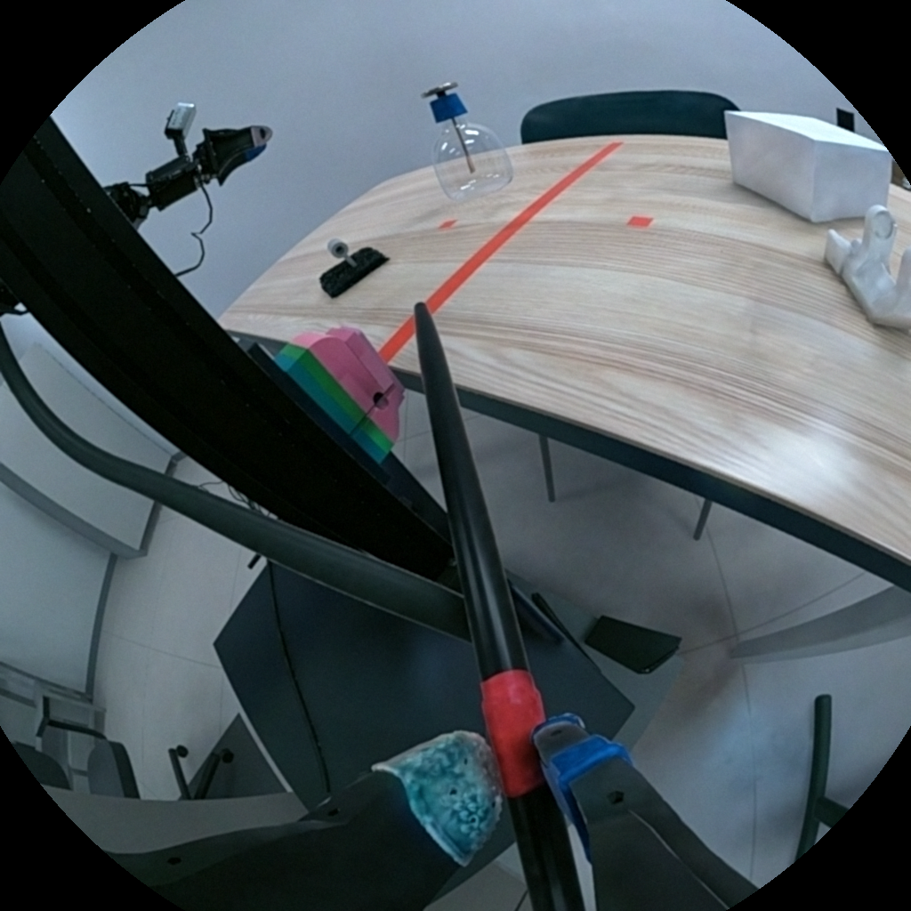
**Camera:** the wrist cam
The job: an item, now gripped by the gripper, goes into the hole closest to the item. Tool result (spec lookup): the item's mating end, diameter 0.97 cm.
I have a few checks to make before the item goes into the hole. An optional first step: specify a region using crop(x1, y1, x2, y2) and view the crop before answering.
crop(300, 200, 470, 370)
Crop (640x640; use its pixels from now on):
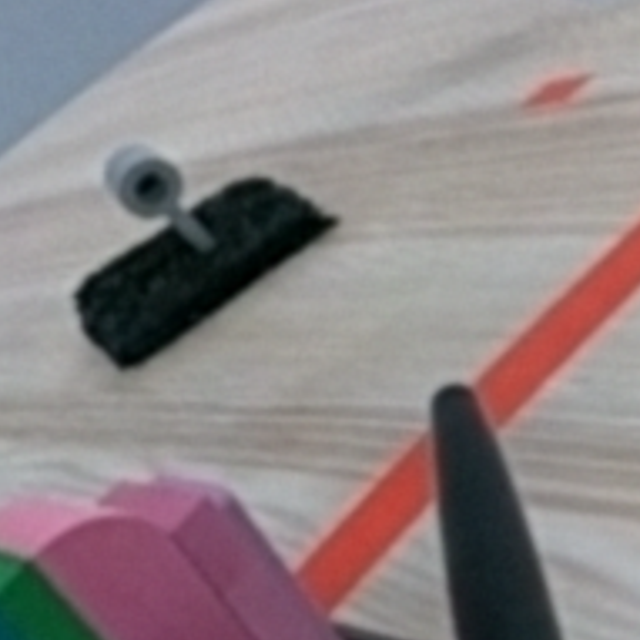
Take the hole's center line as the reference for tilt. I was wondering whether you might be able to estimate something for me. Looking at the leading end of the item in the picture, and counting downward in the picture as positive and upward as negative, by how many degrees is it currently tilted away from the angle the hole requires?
-7°
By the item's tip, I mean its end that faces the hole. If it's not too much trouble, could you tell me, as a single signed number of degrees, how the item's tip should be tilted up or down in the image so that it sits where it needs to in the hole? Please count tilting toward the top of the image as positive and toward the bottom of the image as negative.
-7°
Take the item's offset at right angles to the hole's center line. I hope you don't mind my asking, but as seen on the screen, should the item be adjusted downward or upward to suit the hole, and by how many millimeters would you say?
Downward, 6.3 mm
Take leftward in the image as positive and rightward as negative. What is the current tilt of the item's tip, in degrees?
-15°
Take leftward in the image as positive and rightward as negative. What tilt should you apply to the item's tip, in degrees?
15°
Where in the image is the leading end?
(453, 398)
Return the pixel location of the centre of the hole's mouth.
(151, 188)
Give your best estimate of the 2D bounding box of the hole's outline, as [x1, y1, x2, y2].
[133, 171, 169, 206]
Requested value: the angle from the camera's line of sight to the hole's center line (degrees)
13°
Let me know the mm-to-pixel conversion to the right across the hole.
3.4
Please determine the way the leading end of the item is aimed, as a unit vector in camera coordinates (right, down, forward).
[-0.17, -0.76, 0.63]
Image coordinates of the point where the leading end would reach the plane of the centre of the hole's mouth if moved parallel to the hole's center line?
(163, 166)
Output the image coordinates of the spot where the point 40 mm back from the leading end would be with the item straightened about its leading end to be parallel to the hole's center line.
(573, 500)
